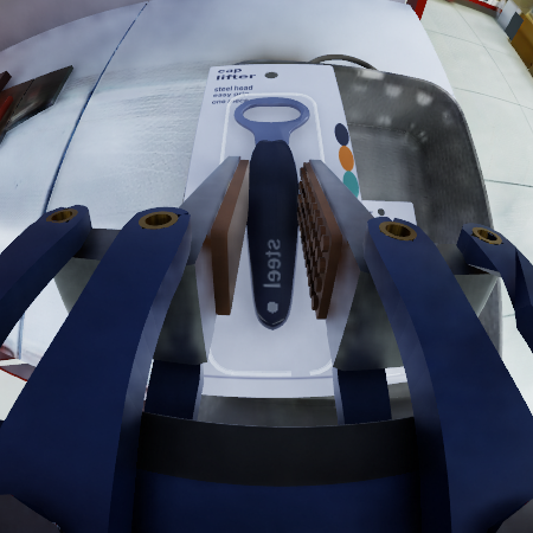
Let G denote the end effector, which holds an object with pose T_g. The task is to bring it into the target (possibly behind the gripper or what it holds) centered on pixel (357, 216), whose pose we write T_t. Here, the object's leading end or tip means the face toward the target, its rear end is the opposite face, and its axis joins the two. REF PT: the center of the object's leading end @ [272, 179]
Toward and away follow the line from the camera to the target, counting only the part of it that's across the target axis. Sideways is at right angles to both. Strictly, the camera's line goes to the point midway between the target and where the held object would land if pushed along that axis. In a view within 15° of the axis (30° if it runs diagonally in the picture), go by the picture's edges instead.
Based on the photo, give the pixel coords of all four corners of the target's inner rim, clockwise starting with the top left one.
[223, 62], [451, 88], [491, 428], [158, 430]
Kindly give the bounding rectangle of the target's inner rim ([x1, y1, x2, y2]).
[158, 62, 491, 430]
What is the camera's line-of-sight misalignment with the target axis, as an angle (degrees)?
27
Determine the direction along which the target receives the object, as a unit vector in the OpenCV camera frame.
[0.04, 0.34, 0.94]
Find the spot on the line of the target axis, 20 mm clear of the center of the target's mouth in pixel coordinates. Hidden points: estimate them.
[365, 204]
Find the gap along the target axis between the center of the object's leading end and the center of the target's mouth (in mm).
74.3
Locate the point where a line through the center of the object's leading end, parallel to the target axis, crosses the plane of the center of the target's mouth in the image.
[273, 237]
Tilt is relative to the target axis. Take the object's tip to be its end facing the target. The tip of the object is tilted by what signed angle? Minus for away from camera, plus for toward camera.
+4°
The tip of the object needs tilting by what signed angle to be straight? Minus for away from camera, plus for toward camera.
-4°
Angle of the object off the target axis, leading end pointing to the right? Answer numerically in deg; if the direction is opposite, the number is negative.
2
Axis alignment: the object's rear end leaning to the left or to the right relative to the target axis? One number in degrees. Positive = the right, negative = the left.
-2
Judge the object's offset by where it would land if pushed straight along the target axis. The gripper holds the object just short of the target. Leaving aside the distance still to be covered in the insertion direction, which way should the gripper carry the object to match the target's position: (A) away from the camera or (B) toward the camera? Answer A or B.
A
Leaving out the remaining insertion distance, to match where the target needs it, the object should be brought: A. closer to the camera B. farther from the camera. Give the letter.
B
